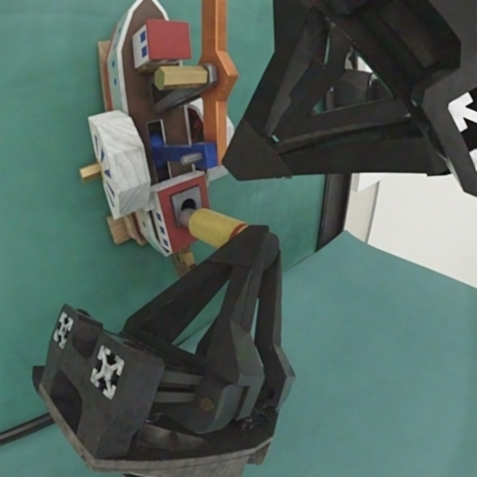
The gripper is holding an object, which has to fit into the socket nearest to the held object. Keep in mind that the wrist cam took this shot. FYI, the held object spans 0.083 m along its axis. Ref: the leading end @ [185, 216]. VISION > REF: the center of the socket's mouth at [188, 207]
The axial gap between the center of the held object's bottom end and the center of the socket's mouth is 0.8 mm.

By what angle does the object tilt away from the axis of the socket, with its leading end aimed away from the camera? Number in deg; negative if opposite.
1
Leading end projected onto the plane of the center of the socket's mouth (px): [185, 215]
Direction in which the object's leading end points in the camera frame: [-0.70, -0.30, 0.65]
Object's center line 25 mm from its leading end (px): [204, 224]

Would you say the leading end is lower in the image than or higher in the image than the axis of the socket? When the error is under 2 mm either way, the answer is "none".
Lower
